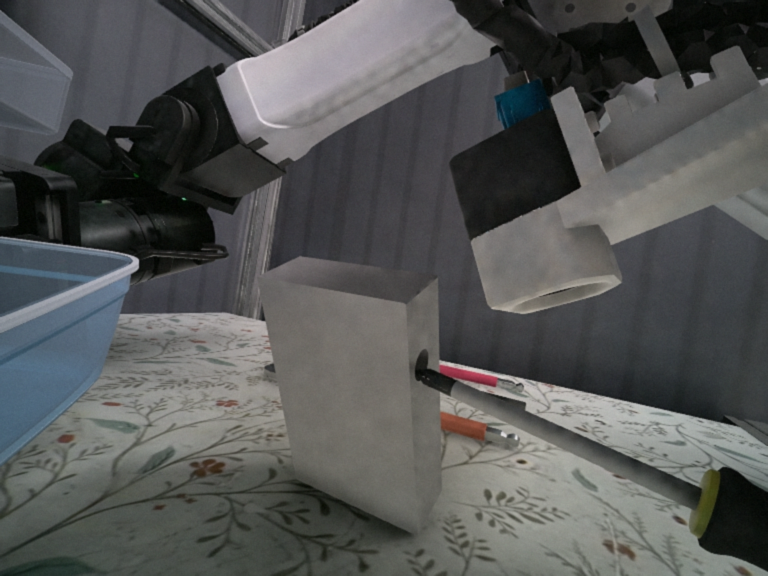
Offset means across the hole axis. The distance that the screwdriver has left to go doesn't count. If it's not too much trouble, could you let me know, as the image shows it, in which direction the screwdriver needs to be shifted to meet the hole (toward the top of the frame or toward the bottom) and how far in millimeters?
Toward the top of the frame, 2.5 mm

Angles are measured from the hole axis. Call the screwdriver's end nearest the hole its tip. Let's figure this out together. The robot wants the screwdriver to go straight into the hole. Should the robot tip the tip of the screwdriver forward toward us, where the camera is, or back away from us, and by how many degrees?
Forward toward us, 4.4 degrees.

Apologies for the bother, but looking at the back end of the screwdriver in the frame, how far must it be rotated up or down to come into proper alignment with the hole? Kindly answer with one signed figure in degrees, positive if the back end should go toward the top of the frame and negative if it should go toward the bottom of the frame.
+8.6°

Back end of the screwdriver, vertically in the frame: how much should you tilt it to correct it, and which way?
8.6°, up

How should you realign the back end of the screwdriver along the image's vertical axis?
Tilt it up

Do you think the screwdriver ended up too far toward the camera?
Yes

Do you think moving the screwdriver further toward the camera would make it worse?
Yes
